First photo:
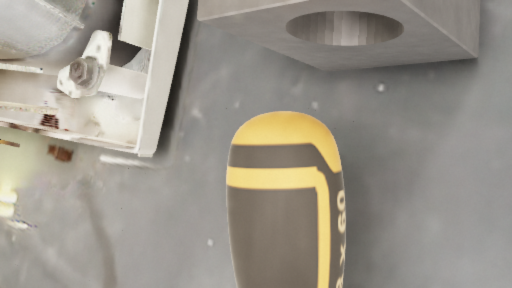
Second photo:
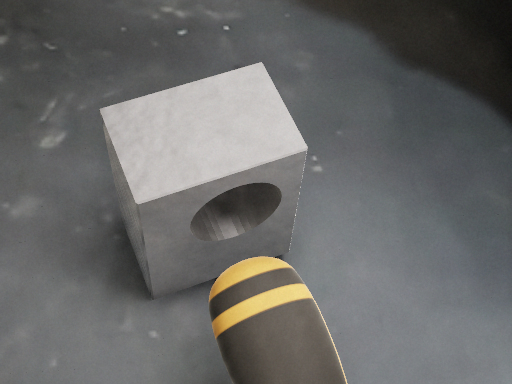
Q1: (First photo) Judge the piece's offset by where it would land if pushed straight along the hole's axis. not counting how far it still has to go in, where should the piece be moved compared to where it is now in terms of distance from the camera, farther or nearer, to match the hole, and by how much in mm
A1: farther, 9 mm
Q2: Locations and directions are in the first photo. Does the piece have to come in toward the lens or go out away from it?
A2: out
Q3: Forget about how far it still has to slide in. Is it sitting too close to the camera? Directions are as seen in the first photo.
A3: Yes
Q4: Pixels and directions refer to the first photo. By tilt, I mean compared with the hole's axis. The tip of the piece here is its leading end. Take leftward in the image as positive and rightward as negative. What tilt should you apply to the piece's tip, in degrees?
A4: -4.8°
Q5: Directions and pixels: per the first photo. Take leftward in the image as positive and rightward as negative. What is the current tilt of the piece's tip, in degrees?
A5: 4.8°
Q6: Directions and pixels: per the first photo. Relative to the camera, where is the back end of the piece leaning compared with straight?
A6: Away from the camera
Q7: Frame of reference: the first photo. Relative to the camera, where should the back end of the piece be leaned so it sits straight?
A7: Toward the camera
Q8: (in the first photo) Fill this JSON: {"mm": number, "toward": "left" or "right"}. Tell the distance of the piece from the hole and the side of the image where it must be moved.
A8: {"mm": 16, "toward": "right"}
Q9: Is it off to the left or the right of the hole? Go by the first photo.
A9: left
